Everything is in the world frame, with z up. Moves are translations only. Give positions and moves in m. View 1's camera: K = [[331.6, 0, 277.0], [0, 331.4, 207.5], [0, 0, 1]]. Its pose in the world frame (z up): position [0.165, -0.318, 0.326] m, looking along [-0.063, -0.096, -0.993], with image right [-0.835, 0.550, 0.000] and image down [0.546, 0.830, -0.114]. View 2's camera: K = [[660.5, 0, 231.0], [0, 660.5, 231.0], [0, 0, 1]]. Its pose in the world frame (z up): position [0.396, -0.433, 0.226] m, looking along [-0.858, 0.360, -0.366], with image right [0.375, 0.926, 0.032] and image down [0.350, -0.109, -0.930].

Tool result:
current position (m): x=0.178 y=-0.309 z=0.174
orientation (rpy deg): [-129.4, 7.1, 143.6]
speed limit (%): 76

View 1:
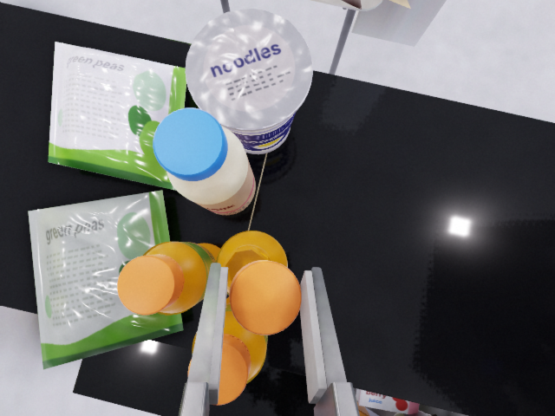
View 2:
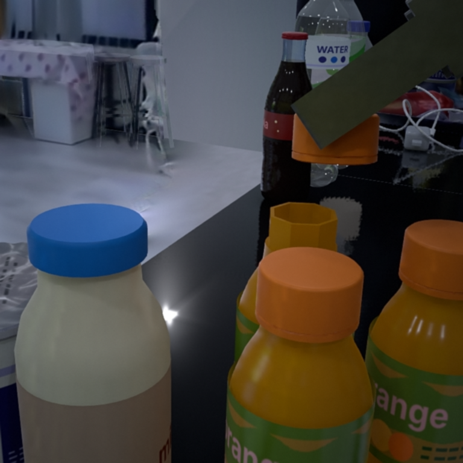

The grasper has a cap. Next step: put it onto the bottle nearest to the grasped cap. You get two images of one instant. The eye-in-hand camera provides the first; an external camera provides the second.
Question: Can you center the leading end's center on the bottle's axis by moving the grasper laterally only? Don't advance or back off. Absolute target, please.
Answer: x=0.181 y=-0.322 z=0.174
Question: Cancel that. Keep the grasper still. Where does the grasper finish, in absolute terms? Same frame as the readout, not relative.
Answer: x=0.178 y=-0.309 z=0.174
